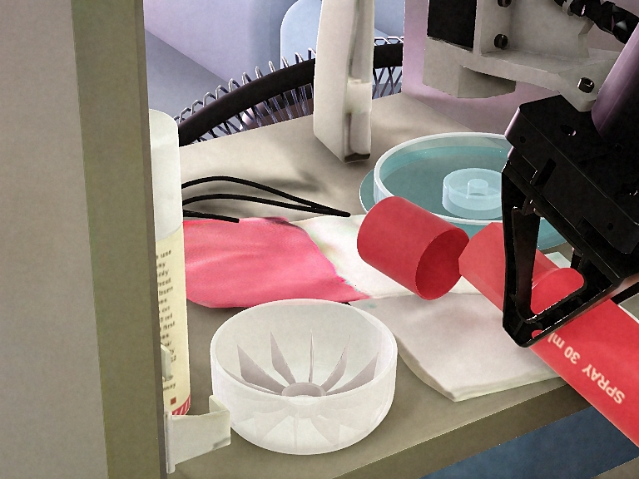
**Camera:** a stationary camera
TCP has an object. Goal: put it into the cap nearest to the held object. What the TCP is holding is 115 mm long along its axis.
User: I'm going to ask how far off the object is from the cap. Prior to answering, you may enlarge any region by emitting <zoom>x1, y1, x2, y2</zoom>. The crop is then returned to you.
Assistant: <zoom>279, 60, 639, 420</zoom>
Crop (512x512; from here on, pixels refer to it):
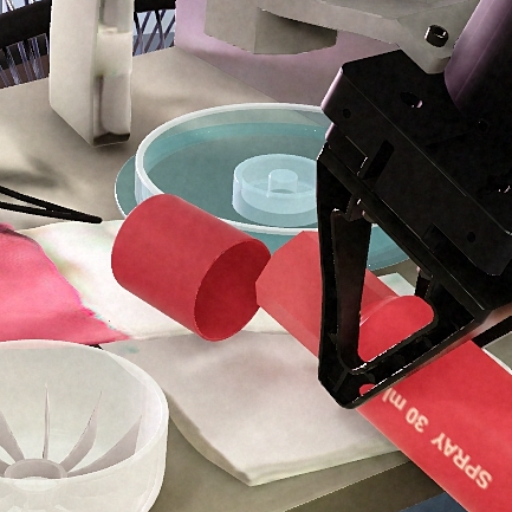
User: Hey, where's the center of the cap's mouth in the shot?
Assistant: [232, 290]
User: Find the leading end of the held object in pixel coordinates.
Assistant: [289, 267]
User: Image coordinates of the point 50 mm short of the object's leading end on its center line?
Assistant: [411, 373]
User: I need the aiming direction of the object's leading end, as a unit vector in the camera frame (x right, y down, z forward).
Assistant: [-0.62, -0.59, 0.52]
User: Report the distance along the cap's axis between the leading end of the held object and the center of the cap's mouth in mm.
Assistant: 15.0 mm
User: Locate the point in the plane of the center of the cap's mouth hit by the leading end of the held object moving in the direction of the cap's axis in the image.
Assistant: [253, 247]
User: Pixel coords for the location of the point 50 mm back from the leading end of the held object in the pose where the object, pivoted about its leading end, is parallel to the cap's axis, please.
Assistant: [422, 341]
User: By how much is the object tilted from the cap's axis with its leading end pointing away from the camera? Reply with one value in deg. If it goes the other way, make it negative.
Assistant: -7
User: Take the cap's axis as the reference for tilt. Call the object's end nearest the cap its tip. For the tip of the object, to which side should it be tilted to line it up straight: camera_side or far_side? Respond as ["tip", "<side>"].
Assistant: ["tip", "far_side"]
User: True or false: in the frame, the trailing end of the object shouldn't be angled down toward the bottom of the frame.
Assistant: True
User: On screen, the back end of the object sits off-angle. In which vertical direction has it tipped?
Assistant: Down
